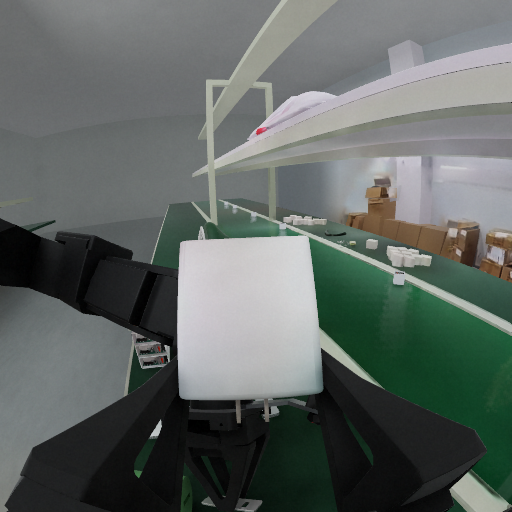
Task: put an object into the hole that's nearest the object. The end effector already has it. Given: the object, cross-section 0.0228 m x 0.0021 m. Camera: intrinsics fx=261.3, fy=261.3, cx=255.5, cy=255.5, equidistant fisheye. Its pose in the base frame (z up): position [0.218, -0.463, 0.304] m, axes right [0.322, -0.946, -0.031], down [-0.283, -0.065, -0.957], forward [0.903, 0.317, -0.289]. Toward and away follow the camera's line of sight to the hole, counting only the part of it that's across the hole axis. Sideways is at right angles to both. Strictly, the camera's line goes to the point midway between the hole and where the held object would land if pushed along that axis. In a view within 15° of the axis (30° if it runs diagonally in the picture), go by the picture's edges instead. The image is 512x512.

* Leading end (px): (206, 498)
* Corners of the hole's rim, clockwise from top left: (189, 492), (189, 496), (184, 506), (183, 502)
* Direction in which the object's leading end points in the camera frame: [-0.95, 0.17, 0.25]
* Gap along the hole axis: 17.9 mm
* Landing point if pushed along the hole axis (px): (187, 497)

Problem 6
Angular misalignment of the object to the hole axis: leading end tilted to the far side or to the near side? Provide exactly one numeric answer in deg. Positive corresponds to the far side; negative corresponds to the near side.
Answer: 16.6

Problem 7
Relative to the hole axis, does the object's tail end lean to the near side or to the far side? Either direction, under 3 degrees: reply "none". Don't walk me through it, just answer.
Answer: Near side

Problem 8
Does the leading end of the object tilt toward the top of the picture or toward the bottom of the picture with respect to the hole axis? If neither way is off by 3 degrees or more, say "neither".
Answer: Up

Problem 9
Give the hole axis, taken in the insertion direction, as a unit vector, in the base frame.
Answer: [-0.38, 0.92, 0.00]

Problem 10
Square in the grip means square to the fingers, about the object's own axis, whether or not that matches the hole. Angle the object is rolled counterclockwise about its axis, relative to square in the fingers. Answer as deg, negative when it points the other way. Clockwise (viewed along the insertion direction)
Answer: 0.9

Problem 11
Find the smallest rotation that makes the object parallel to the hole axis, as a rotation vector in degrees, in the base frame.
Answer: [11, 5, 15]

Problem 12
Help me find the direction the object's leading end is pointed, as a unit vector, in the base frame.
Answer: [-0.13, 0.97, -0.21]

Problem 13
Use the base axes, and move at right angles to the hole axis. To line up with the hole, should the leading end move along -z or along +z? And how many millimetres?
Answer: Can't tell exactly from this view: somewhere between 2.0 mm -z and 8.0 mm +z. A closer look or another angle would help.

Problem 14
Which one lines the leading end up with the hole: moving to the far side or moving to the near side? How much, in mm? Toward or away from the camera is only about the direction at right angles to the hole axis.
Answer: Hard to tell from this view: probably between 13.0 mm to the near side and 4.0 mm to the far side. A closer look or another angle would help.
